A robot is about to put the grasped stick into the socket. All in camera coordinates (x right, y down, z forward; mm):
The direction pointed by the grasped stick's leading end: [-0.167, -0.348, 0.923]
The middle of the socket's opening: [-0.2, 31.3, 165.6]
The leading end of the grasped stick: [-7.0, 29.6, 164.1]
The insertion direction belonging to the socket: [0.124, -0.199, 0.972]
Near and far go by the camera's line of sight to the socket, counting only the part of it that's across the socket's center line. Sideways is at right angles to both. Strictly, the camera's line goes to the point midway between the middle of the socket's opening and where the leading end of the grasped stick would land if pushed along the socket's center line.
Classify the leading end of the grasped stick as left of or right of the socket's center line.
left
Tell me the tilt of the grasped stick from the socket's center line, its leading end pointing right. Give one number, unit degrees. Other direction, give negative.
-19
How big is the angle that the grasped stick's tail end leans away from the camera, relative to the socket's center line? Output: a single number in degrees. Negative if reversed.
+3
